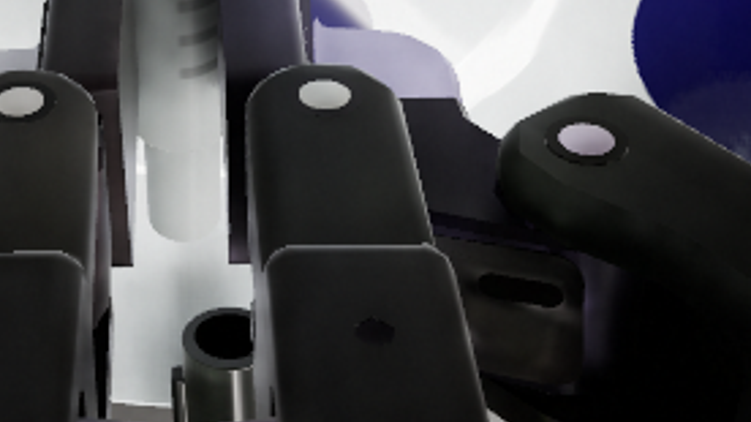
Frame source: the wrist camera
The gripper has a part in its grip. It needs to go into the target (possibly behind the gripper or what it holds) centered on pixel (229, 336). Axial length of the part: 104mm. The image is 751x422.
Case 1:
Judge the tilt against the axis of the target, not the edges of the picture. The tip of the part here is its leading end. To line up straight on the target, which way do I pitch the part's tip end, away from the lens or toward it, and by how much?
Toward the lens, 16°
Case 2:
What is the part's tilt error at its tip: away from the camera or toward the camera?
The tip is off by 16° away from the camera.
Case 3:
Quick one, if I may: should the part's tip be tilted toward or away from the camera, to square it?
Toward
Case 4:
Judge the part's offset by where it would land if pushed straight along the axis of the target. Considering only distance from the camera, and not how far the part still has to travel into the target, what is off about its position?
It is too close to the camera
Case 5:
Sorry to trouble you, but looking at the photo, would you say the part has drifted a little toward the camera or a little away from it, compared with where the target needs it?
toward
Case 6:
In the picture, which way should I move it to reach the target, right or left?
right
